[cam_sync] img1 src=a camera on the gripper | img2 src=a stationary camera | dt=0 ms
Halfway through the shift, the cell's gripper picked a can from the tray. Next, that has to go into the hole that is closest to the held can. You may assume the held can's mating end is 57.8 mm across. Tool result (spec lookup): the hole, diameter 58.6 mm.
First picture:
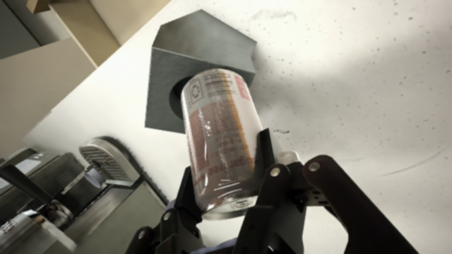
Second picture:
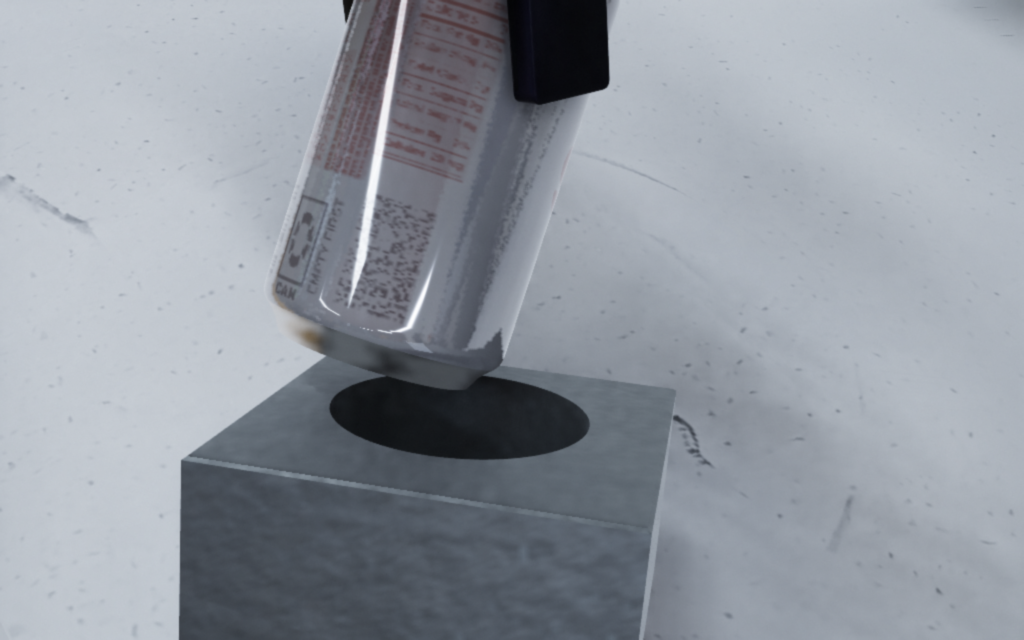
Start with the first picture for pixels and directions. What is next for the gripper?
Tilt the can's tail end 10° left and 14° closer to the camera, pivoting on its leading end. Shift the can 11.7 mm left and 20.8 mm farther from the camera. Then push it straight in.
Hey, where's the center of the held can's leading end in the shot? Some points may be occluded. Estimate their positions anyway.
(212, 88)
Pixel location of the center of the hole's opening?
(200, 102)
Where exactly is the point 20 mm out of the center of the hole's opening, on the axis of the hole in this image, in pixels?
(199, 115)
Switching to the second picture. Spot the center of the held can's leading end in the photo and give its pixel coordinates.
(373, 359)
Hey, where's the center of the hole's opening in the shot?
(460, 411)
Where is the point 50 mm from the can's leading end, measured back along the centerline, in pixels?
(439, 154)
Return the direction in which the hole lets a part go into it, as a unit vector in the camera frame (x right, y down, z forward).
[-0.08, 0.97, 0.24]
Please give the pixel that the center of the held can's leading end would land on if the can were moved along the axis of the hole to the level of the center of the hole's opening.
(371, 389)
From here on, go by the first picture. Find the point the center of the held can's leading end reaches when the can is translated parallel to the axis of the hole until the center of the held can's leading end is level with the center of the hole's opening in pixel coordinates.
(212, 83)
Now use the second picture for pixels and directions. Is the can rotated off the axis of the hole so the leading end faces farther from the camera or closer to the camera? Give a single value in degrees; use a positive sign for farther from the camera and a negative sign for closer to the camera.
-10
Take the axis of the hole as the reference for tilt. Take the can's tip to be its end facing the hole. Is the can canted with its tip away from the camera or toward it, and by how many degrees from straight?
Tip toward the camera, 10°
